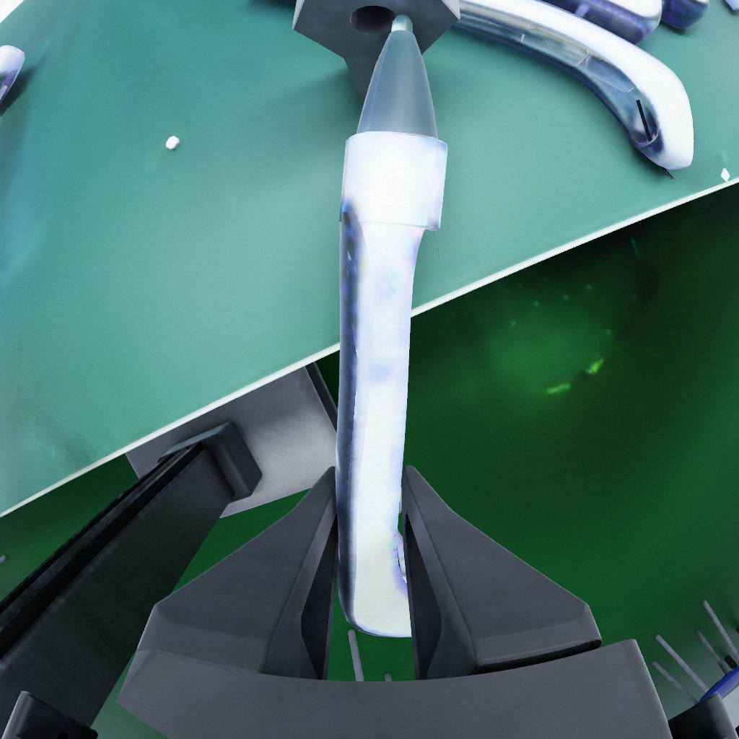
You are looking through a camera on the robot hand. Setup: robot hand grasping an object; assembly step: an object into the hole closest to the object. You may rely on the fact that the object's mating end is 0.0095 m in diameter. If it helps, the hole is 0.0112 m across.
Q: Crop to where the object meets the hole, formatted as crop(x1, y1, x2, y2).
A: crop(300, 0, 480, 180)
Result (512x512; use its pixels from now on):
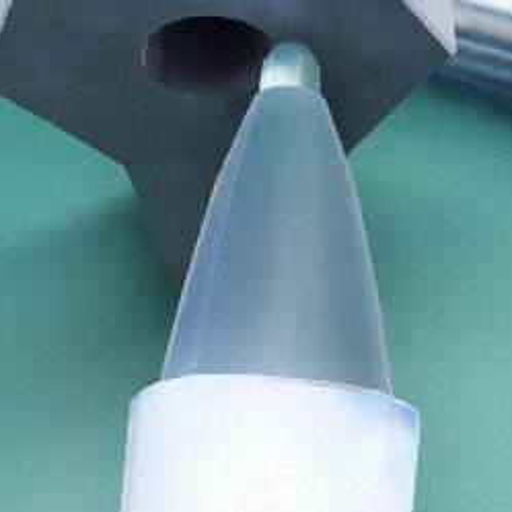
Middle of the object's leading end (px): (290, 49)
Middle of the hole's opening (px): (209, 57)
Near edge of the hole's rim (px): (208, 15)
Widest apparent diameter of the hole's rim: 136 px
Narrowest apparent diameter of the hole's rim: 79 px
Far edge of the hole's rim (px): (211, 96)
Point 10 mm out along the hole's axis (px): (206, 140)
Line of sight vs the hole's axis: 47 degrees
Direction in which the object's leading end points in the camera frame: [0.02, -0.94, -0.34]
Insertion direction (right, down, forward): [0.03, -0.98, -0.18]
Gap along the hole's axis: 3 mm
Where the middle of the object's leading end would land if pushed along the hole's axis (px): (290, 29)
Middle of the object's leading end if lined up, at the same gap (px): (209, 77)
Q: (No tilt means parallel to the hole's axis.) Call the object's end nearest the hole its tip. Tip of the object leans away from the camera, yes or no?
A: No
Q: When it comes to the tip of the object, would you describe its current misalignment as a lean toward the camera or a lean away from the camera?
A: Toward
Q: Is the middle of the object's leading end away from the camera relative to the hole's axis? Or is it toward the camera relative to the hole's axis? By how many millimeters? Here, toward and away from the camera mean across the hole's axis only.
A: 4 mm toward
